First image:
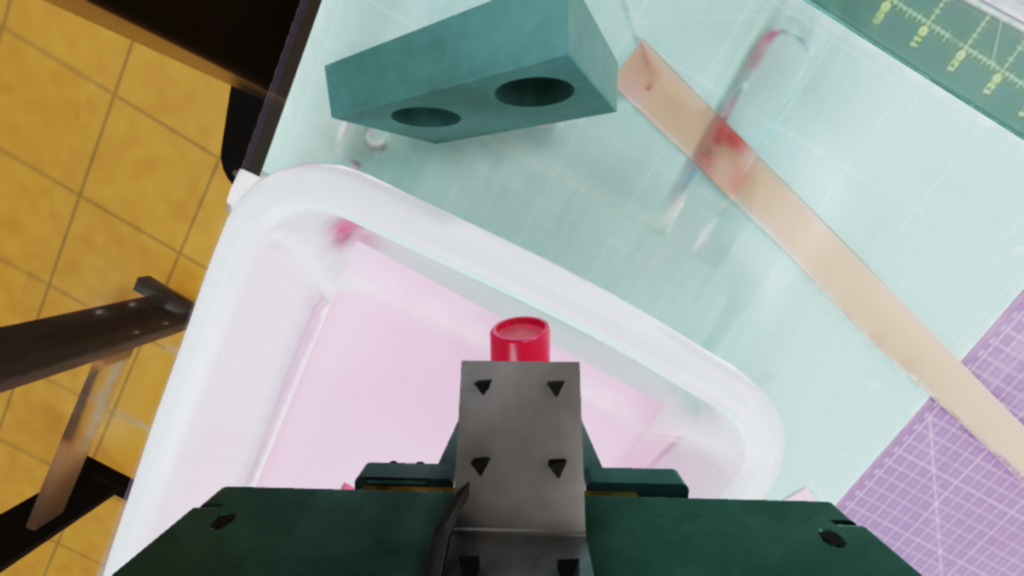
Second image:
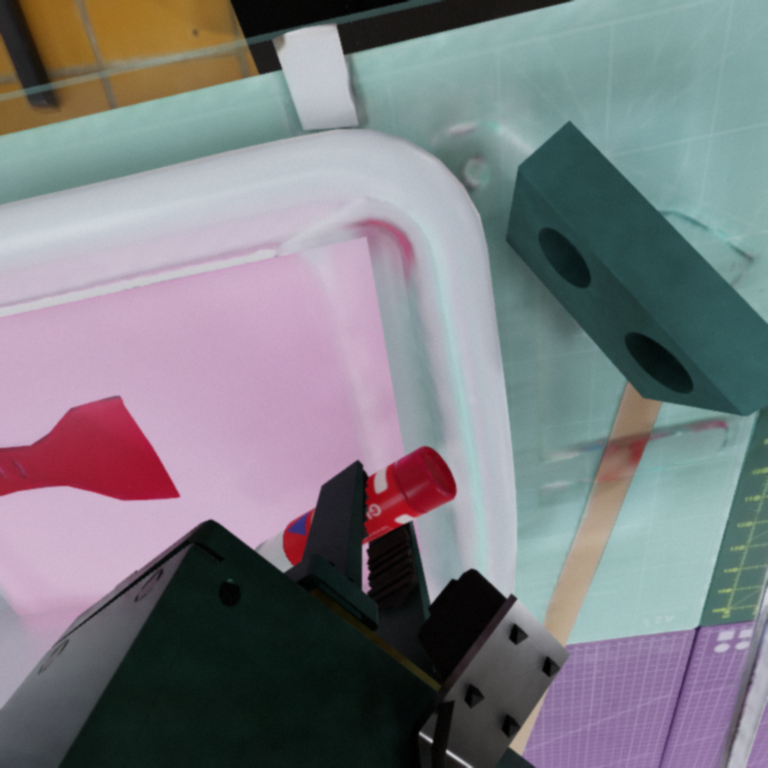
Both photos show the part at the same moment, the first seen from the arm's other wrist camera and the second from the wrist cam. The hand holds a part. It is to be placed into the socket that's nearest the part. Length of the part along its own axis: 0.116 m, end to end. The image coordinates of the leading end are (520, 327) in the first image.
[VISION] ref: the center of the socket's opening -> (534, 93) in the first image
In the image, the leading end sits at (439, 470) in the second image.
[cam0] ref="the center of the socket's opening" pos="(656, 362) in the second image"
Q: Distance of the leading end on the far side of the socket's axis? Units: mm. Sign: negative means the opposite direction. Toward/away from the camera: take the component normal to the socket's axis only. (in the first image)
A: 7.9

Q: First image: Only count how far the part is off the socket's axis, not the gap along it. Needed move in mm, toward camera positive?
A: 7.9 mm

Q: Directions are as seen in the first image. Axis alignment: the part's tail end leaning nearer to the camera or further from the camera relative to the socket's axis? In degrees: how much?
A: further, 5°

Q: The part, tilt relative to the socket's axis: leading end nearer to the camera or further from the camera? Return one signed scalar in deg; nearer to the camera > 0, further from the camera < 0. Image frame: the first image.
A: 5

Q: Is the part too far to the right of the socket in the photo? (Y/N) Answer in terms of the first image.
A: N

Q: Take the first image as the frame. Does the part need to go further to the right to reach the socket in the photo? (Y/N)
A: Y
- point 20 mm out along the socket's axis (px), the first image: (535, 150)
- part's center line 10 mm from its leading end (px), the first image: (521, 347)
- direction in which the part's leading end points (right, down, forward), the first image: [-0.05, -0.96, -0.28]
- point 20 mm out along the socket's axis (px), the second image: (607, 394)
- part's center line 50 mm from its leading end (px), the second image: (360, 519)
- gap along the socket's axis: 93.5 mm
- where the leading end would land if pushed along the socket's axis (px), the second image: (631, 339)
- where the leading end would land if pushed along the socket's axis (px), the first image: (511, 102)

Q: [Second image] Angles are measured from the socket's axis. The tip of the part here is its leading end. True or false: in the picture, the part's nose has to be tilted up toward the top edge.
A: True

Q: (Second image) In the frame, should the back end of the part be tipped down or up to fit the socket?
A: down
